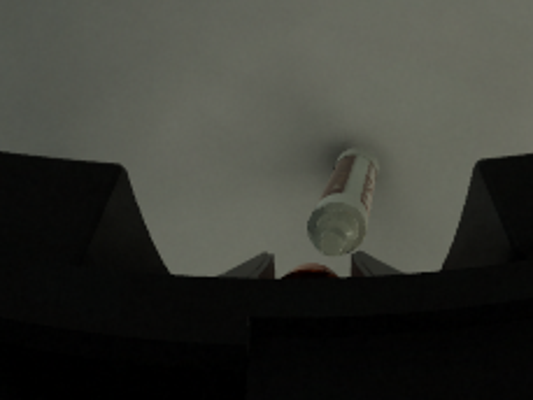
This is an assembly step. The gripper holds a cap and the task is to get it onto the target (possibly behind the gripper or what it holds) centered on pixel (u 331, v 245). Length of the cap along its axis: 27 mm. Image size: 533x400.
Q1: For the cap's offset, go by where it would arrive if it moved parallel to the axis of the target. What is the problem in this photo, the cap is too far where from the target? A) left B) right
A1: A

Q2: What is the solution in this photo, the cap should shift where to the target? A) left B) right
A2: B

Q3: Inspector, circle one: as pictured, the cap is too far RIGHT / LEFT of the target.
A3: Left

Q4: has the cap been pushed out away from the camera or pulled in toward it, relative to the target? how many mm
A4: pushed out away from the camera, 5 mm
